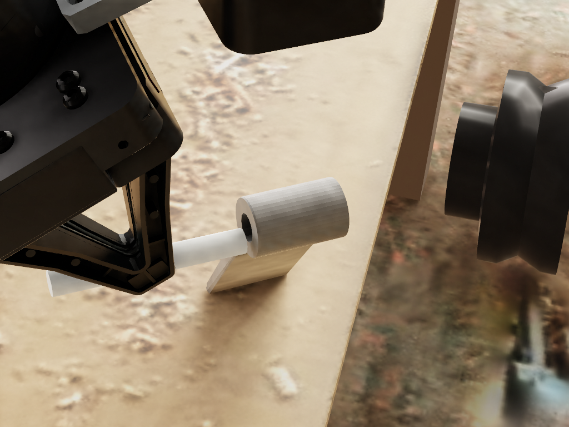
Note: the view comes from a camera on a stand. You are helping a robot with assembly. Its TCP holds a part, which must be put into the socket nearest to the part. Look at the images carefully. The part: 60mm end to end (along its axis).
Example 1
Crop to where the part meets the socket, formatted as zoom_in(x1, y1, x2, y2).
zoom_in(130, 160, 280, 310)
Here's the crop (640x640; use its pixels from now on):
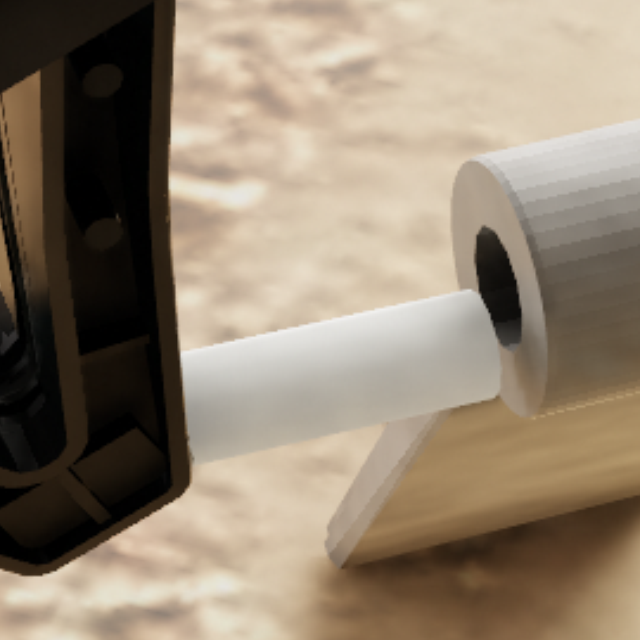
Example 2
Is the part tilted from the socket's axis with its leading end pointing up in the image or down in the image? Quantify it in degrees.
1° down
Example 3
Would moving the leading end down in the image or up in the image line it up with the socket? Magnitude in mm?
4 mm up
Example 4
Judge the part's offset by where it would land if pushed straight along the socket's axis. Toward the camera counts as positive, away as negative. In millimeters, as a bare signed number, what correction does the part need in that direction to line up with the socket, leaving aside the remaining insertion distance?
-2
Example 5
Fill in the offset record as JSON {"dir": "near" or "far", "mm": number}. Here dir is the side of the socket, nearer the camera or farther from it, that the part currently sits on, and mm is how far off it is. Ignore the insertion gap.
{"dir": "near", "mm": 2}
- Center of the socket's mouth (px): (498, 288)
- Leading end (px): (482, 343)
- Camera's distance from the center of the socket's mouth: 38.9 cm
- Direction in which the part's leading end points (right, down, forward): [0.93, -0.20, 0.31]
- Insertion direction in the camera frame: [0.92, -0.21, 0.33]
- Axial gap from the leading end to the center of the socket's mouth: 3 mm
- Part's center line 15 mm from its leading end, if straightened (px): (284, 390)
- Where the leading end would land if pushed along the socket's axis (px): (517, 335)
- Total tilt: 1°
